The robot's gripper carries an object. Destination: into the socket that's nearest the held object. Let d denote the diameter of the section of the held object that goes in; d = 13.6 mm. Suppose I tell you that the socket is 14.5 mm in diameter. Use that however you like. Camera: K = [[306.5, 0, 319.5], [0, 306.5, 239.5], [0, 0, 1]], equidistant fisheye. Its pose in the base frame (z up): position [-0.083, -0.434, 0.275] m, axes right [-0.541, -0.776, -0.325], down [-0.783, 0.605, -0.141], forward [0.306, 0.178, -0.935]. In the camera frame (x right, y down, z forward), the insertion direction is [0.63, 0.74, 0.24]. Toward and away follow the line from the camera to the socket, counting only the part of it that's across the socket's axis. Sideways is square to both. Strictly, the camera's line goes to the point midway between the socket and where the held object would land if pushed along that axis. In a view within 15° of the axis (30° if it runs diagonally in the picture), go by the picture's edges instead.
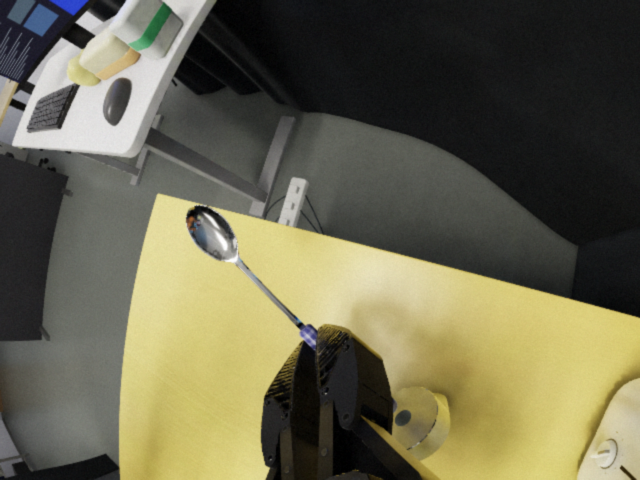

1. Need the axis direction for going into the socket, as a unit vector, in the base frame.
[-0.84, 0.00, -0.54]

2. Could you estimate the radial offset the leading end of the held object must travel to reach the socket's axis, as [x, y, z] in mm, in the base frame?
[-2.9, -2.7, 4.5]

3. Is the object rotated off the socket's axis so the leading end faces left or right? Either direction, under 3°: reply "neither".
neither

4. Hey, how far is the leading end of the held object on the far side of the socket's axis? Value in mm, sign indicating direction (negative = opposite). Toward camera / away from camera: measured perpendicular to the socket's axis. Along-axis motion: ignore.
6.0

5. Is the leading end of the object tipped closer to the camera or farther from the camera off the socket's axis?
Closer

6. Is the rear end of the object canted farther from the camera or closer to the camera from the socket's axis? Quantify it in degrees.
9° farther

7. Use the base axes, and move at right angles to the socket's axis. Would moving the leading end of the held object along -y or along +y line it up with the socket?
-y
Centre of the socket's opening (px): (402, 418)
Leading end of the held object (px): (393, 410)
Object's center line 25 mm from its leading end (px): (373, 393)
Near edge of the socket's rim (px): (408, 422)
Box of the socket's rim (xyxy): [394, 409, 411, 426]
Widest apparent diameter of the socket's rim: 19 px
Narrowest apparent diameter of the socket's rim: 14 px
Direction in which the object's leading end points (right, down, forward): [0.68, 0.73, 0.09]
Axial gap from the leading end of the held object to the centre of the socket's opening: 7.9 mm
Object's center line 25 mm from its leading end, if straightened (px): (375, 395)
